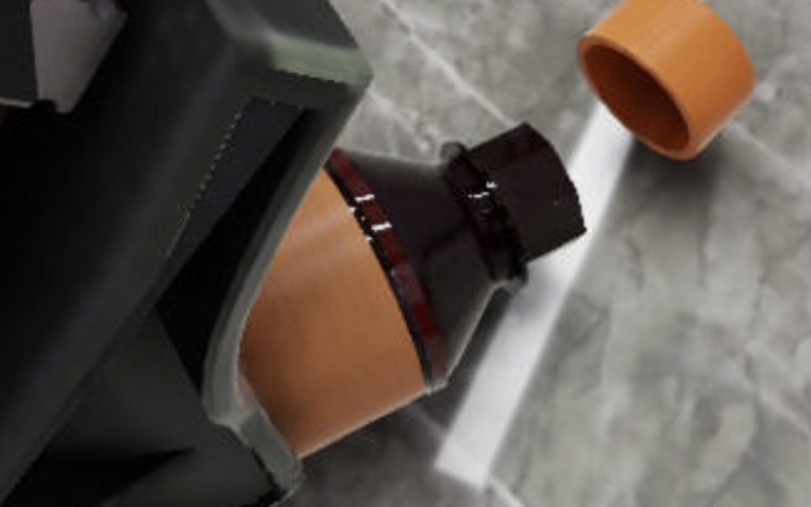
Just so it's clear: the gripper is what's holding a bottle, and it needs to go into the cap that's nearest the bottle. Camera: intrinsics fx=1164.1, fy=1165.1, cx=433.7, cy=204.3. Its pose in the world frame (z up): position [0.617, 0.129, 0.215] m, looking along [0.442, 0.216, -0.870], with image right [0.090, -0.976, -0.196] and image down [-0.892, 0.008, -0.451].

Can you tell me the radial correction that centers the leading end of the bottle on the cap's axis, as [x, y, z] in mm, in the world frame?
[-0.2, -0.2, 1.7]

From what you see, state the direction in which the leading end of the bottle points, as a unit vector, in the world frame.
[0.55, -0.81, -0.18]

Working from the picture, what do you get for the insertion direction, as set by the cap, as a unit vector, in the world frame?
[0.75, -0.67, 0.00]

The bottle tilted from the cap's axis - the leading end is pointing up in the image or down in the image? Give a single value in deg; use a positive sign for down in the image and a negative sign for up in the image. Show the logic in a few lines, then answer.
Leading end at [551, 182]
50 mm back along its center line: [286, 311]
If it were straight, that would be at [337, 387]
The difference has a component of 89.5 px up in the image
At about 6.16 px/mm, that's 89.5 / 6.16 = 14.5 mm
Its rear end leans asin(14.5 / 50) = 17° that way, so its leading end points down in the image
Final answer: 17

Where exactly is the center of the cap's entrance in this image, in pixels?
[635, 98]

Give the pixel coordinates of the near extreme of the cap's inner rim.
[656, 79]

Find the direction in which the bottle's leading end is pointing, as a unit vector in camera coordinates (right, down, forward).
[0.88, -0.42, 0.22]

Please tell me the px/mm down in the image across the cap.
5.8

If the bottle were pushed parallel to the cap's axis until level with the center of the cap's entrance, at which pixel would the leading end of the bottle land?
[635, 102]
